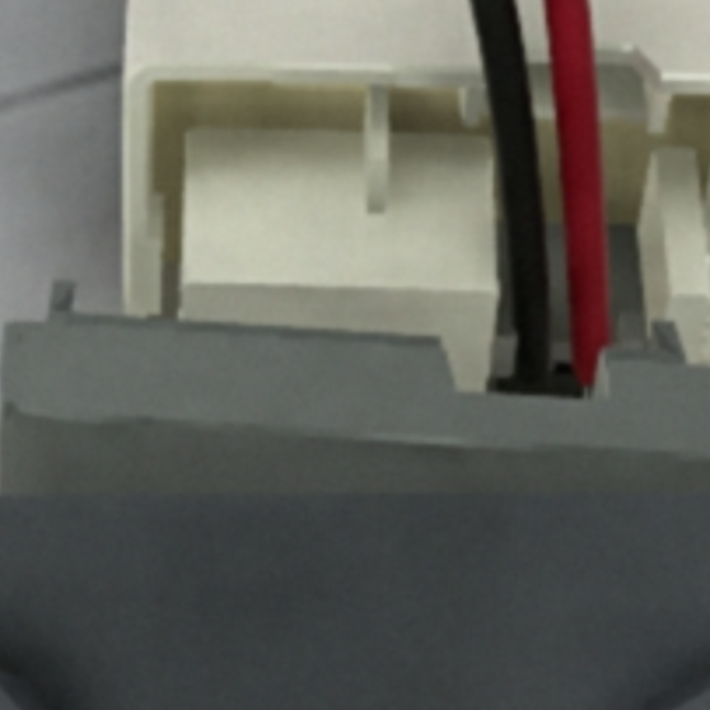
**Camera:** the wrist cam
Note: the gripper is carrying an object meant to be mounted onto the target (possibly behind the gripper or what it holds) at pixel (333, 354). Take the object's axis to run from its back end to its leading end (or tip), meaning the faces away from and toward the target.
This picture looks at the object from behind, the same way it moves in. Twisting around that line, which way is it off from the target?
Clockwise.
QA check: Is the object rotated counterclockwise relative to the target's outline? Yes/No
No
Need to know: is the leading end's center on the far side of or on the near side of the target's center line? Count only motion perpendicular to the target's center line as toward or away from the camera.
Near side
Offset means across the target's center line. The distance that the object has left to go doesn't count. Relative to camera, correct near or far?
Far
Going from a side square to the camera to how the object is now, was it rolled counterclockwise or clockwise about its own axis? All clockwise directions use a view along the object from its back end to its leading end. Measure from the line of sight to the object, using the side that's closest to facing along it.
Clockwise
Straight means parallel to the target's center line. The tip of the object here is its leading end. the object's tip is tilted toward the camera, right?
no
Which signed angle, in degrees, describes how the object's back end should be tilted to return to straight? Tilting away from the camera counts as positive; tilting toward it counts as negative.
+11°
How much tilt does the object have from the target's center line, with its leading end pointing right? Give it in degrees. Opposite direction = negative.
0
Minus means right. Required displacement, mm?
1 mm
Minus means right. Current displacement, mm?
-1 mm
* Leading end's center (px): (346, 442)
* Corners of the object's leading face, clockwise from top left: (53, 271), (673, 312), (615, 599), (43, 562)
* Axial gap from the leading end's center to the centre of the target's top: 12 mm
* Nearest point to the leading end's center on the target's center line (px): (334, 503)
